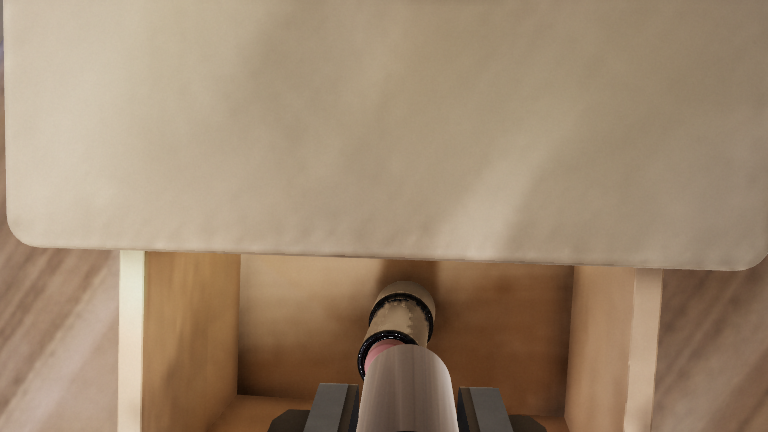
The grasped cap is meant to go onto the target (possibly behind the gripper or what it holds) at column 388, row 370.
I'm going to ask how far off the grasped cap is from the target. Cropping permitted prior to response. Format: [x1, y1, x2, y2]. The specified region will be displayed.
[340, 272, 500, 432]
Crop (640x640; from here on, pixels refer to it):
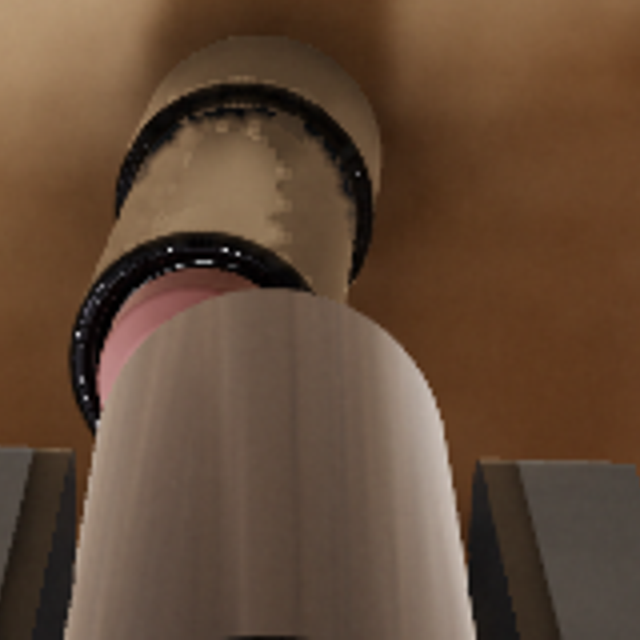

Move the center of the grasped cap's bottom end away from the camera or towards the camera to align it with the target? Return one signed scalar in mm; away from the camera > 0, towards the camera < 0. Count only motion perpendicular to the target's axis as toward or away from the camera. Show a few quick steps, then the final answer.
Leading end at (270, 460), target at (192, 395)
Gap along the axis ≈ 15.2 mm
Pushed straight on, it lands at (286, 386)
Its miss has a component of 34.2 px towards the camera
Scale that way ≈ 17.01 px/mm
Offset = 34.2 / 17.01 = 2.0 mm
Answer: +2.0

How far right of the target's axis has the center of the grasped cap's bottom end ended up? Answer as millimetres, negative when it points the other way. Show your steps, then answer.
Leading end at (270, 460), target at (192, 395)
Gap along the axis ≈ 15.2 mm
Pushed straight on, it lands at (286, 386)
Its miss has a component of 88.4 px right
Scale that way ≈ 17.45 px/mm
Offset = 88.4 / 17.45 = 5.1 mm
Answer: +5.1

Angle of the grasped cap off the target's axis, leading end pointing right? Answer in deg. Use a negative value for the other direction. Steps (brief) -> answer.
Leading end at (270, 460)
20 mm back along its center line: (270, 577)
If it were straight, that would be at (245, 579)
The difference has a component of 24.1 px right
At about 21.17 px/mm, that's 24.1 / 21.17 = 1.1 mm
Its tail end leans asin(1.1 / 20) = 3° that way, so its leading end points left
Answer: -3
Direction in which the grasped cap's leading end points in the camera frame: [0.03, -0.08, 1.00]
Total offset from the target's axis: 5.4 mm
